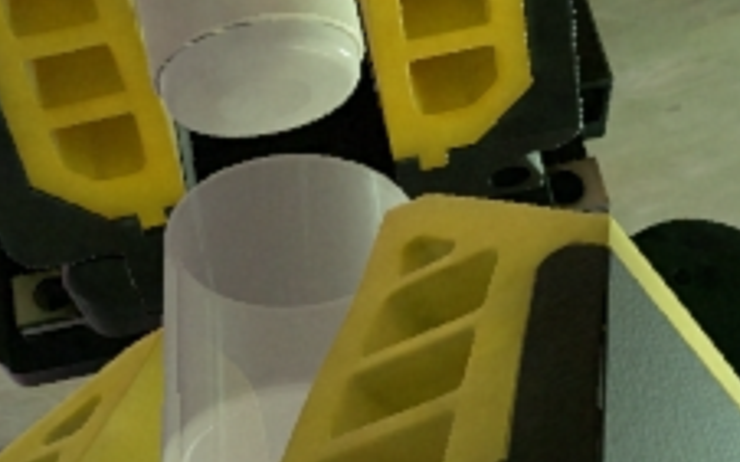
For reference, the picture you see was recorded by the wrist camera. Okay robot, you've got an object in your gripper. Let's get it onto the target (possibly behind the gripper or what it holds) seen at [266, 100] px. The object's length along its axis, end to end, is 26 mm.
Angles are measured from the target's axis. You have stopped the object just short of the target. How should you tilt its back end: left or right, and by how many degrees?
Right, 6°
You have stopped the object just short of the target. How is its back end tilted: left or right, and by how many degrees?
Left, 6°
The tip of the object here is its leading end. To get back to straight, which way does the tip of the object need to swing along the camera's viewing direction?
Toward the camera
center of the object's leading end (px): (292, 237)
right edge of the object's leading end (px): (418, 221)
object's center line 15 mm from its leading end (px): (300, 361)
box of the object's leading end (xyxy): [164, 152, 418, 311]
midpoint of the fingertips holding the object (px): (313, 299)
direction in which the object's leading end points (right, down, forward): [-0.08, -0.79, 0.61]
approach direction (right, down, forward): [-0.21, -0.92, 0.32]
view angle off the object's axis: 51°
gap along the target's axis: 15.2 mm
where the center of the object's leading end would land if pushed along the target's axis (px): (263, 102)
